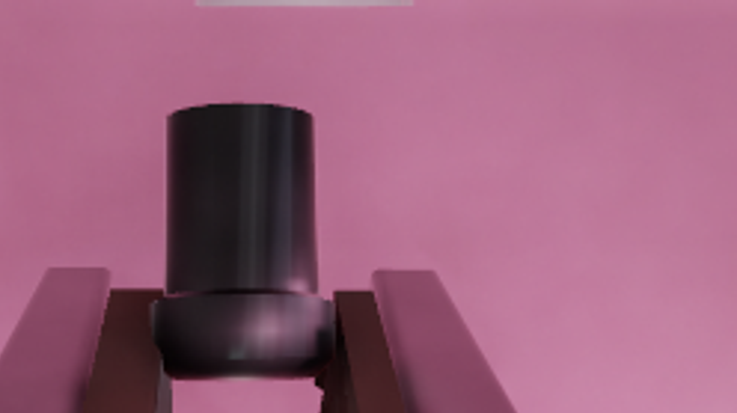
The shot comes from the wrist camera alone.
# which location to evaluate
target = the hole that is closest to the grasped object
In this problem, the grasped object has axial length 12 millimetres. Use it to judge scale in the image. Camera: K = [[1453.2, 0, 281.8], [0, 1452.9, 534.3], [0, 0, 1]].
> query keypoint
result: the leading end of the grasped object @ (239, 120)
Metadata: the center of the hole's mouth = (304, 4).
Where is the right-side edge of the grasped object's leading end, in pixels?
(315, 119)
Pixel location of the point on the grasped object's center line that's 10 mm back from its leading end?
(242, 335)
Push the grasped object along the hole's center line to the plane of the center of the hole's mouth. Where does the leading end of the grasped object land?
(238, 4)
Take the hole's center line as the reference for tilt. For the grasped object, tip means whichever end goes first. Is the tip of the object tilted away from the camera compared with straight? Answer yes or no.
yes
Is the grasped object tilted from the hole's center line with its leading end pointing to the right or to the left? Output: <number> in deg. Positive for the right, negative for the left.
0
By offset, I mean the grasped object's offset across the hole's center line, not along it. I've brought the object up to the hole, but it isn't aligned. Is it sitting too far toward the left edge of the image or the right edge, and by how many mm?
The left edge, 2.9 mm
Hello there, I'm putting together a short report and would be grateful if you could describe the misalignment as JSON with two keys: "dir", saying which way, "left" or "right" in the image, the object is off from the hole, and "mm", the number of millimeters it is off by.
{"dir": "left", "mm": 2.9}
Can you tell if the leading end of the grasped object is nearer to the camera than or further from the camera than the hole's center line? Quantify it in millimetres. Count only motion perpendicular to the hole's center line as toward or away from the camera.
Unclear from this view: probably between 1.0 mm nearer and 23.0 mm further. A closer look or another angle would help.
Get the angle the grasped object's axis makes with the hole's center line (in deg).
17 degrees
